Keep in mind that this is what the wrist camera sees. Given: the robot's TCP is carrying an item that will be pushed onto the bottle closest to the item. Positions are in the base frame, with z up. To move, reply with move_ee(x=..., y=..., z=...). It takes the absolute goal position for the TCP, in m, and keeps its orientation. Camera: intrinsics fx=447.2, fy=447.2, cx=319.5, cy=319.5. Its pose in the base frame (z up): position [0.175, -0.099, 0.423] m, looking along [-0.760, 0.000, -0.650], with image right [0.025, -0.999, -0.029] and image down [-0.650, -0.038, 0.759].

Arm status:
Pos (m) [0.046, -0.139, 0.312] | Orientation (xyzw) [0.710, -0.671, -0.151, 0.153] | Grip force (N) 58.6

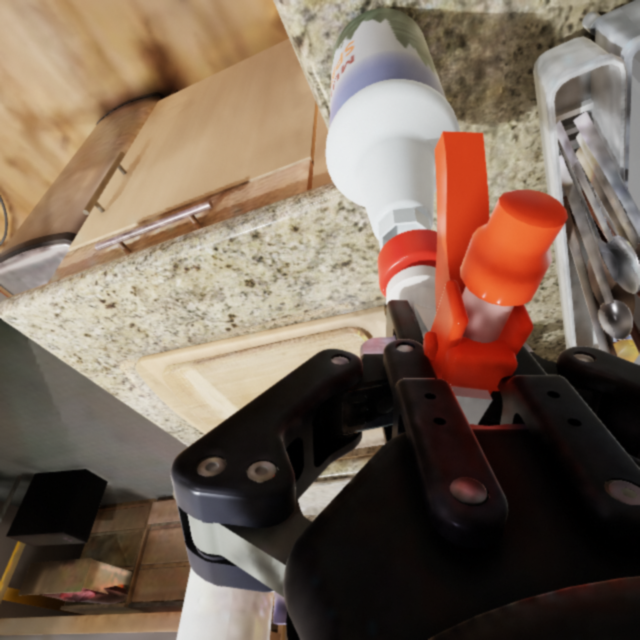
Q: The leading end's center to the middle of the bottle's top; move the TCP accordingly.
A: move_ee(x=0.028, y=-0.141, z=0.279)
